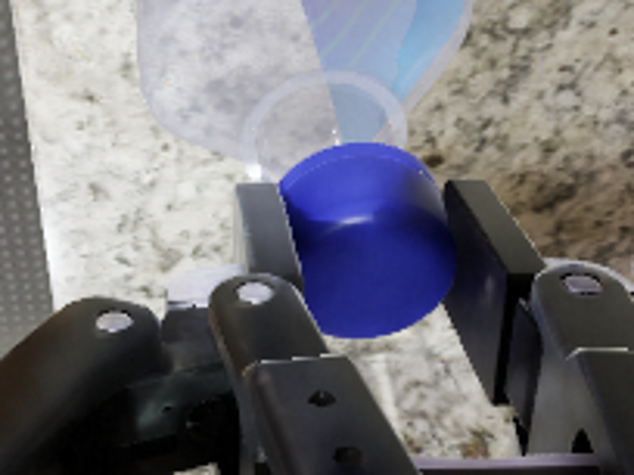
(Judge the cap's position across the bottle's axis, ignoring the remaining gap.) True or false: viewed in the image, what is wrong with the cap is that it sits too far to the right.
True
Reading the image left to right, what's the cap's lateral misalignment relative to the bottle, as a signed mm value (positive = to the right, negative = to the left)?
+2.1 mm
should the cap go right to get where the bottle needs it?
no
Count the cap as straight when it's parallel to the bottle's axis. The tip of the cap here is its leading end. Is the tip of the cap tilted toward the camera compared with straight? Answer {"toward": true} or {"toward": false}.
{"toward": false}
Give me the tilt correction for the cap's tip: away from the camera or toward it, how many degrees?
Toward the camera, 5°
